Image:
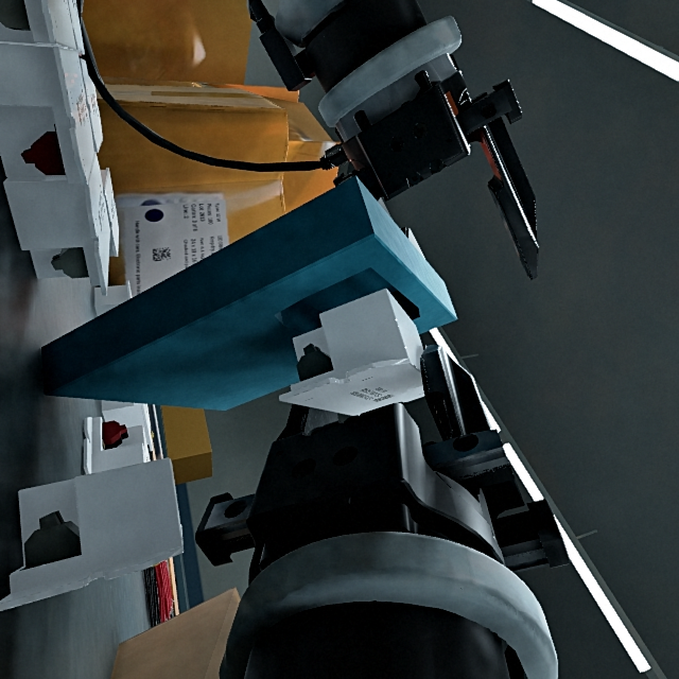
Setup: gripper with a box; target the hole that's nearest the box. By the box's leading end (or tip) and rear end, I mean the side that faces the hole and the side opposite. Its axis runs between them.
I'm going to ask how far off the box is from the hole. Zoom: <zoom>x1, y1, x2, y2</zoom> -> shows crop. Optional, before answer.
<zoom>250, 210, 480, 440</zoom>
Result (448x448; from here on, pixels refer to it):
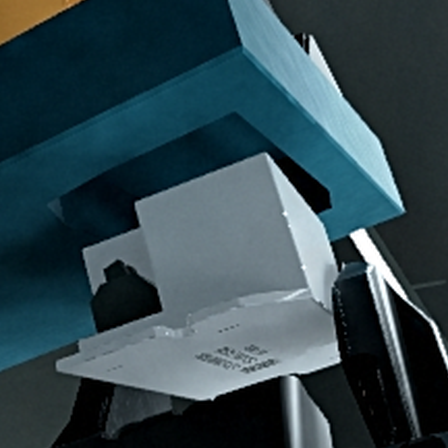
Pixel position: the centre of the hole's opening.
(204, 206)
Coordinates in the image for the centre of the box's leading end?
(210, 235)
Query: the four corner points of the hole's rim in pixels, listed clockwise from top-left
(23, 208), (235, 111), (347, 205), (183, 271)
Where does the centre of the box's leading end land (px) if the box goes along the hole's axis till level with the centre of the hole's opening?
(205, 217)
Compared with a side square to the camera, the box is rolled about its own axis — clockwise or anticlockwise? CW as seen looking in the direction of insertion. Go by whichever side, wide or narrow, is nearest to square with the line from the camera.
Anticlockwise
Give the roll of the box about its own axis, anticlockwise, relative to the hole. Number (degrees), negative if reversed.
-6
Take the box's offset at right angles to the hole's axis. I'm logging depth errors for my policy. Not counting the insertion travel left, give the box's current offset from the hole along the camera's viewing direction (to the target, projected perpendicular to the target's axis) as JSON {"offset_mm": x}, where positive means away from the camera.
{"offset_mm": 6}
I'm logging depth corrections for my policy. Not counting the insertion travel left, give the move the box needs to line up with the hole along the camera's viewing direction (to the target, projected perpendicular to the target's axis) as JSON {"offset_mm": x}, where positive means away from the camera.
{"offset_mm": -6}
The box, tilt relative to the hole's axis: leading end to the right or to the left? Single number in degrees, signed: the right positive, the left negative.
-1
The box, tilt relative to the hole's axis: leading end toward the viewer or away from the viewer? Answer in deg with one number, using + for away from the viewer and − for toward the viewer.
-1
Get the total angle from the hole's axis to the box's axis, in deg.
1°
